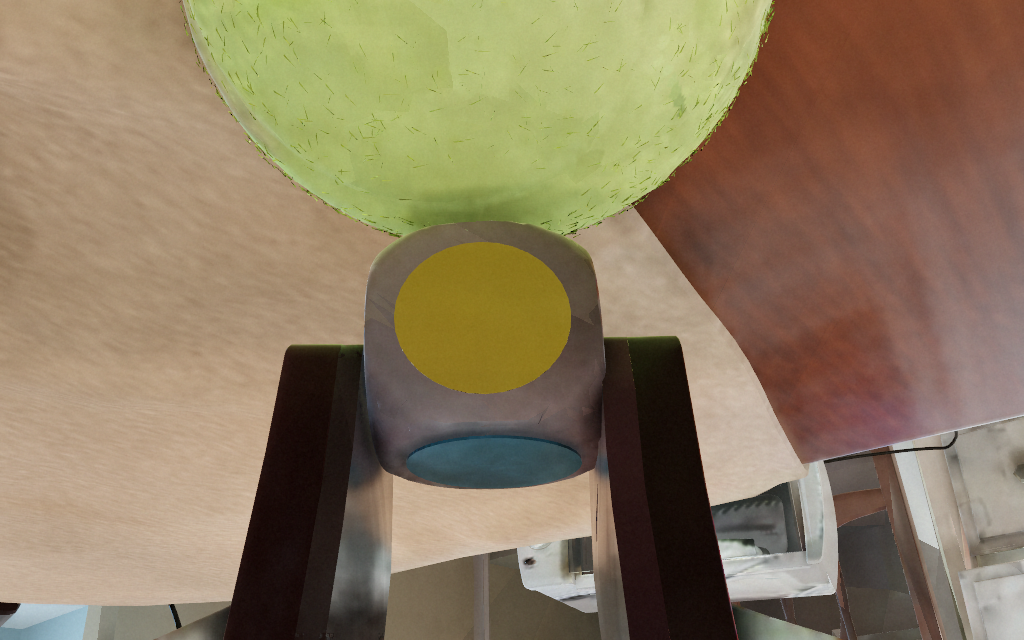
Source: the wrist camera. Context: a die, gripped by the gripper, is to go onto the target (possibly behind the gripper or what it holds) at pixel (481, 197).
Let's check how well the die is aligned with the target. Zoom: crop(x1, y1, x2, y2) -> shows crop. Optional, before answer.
crop(240, 10, 750, 520)
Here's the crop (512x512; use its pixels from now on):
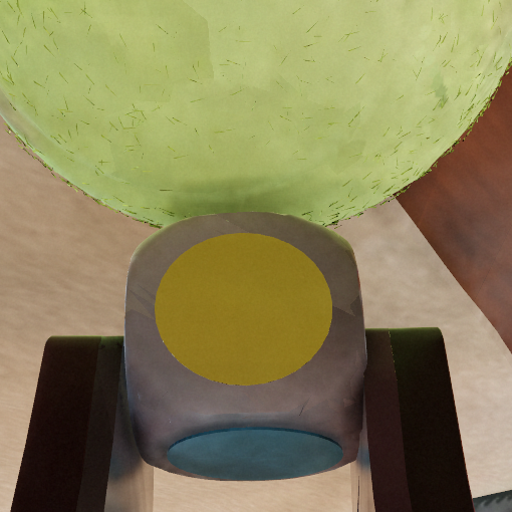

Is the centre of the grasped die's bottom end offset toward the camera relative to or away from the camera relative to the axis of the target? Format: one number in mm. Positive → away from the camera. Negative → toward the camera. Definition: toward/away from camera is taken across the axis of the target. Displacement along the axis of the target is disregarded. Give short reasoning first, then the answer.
Leading end at [245, 261], target at [242, 188]
Gap along the axis ≈ 5.9 mm
Pushed straight on, it lands at [244, 210]
Its miss has a component of 21.5 px away from the camera
Scale that way ≈ 5.87 px/mm
Offset = 21.5 / 5.87 = 3.7 mm
Final answer: +3.7
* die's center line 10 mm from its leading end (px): [246, 356]
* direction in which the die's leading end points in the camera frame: [-0.03, -0.89, 0.45]
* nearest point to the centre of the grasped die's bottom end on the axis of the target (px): [243, 241]
